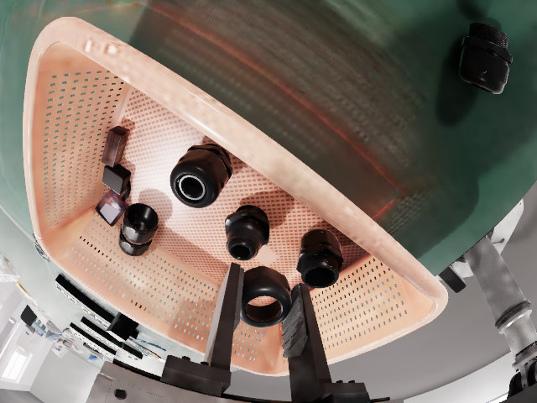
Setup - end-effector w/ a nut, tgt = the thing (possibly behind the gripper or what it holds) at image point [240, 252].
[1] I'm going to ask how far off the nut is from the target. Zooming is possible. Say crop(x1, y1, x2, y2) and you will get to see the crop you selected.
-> crop(220, 230, 350, 360)
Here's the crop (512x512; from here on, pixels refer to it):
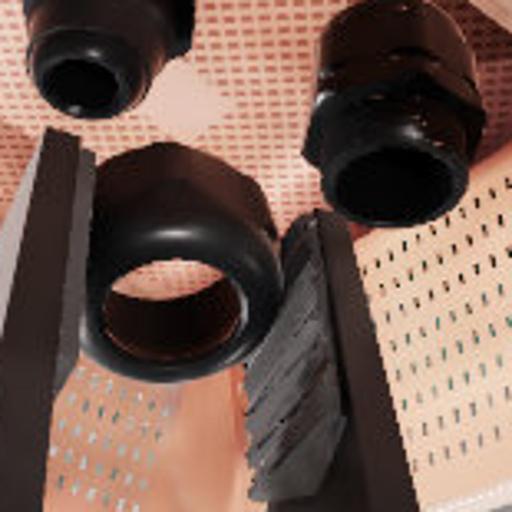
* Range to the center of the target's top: 19.5 cm
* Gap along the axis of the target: 28.1 mm
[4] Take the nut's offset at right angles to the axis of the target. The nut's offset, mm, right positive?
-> 21.5 mm
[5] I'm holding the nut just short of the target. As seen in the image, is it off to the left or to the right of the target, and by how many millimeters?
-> To the right, 21.5 mm
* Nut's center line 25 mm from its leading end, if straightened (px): (139, 343)
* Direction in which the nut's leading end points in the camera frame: [-0.10, -0.23, 0.97]
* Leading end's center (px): (161, 229)
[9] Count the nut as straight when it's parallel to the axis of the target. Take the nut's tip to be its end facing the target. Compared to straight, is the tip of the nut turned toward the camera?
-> No
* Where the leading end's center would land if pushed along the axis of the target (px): (181, 121)
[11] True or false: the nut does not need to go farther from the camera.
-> True
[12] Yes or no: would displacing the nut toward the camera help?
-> Yes
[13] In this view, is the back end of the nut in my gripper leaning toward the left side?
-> No
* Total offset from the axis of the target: 21.7 mm
